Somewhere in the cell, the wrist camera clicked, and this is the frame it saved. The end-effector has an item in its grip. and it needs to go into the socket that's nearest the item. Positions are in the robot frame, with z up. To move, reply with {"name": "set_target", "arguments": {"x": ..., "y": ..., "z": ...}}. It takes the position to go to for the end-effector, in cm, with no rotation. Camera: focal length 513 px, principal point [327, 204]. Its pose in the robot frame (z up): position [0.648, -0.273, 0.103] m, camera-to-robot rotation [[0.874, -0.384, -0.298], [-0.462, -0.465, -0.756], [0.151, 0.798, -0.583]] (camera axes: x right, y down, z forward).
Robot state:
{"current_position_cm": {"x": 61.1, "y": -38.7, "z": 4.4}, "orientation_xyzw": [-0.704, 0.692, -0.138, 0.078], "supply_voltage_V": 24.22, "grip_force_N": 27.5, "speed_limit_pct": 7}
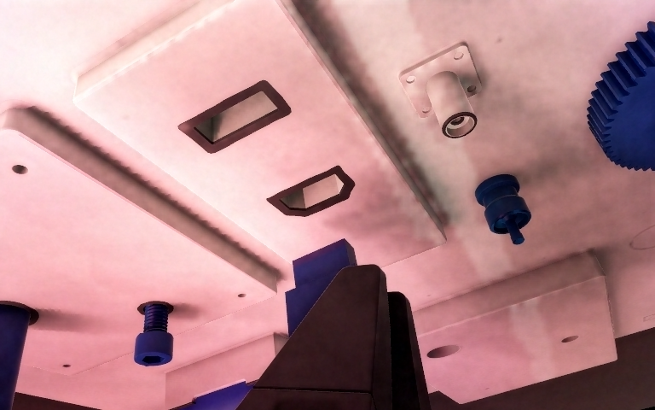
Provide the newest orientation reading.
[-0.704, 0.692, -0.138, 0.078]
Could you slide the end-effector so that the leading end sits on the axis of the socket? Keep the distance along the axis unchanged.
{"name": "set_target", "arguments": {"x": 61.4, "y": -37.9, "z": 4.4}}
